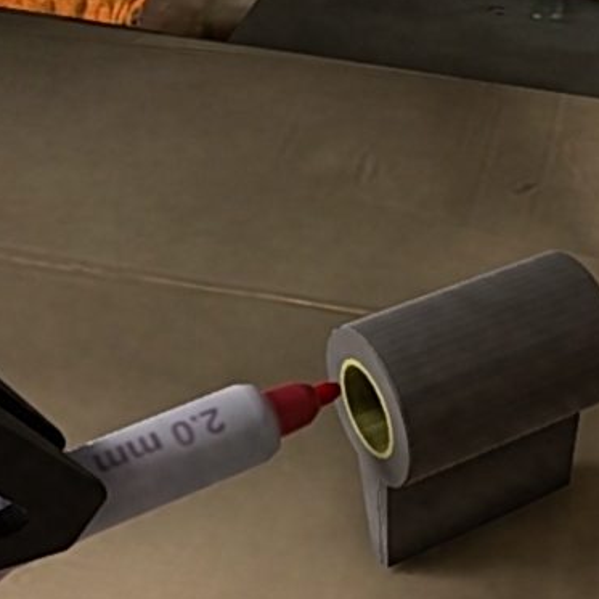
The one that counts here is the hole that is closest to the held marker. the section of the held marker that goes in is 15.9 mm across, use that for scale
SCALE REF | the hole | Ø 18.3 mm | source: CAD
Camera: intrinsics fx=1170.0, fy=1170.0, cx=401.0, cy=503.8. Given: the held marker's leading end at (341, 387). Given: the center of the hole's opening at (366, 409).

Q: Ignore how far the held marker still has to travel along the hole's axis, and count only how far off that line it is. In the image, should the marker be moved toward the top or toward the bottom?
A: Bottom
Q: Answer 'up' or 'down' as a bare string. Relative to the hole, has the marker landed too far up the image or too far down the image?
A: up
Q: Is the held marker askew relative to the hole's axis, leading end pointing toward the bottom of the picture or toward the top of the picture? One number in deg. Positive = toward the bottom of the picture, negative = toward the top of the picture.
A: -1.2
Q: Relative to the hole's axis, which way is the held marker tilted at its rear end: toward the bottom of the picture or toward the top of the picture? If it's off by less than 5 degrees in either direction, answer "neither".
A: neither
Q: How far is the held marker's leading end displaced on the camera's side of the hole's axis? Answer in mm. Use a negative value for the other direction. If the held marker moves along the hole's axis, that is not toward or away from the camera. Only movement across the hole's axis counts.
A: -4
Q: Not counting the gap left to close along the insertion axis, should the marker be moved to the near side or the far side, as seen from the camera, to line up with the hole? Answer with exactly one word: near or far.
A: near
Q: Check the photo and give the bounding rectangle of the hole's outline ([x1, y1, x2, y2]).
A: [343, 364, 389, 453]
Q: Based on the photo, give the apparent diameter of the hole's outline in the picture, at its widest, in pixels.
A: 94
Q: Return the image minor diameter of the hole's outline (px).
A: 33
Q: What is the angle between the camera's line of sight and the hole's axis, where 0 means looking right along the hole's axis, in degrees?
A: 69.6
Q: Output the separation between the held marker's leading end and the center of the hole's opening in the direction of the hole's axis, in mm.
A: 2
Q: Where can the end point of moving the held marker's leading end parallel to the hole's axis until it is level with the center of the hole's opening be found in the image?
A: (348, 384)
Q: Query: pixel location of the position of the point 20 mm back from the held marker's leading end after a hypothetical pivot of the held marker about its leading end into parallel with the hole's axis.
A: (249, 422)
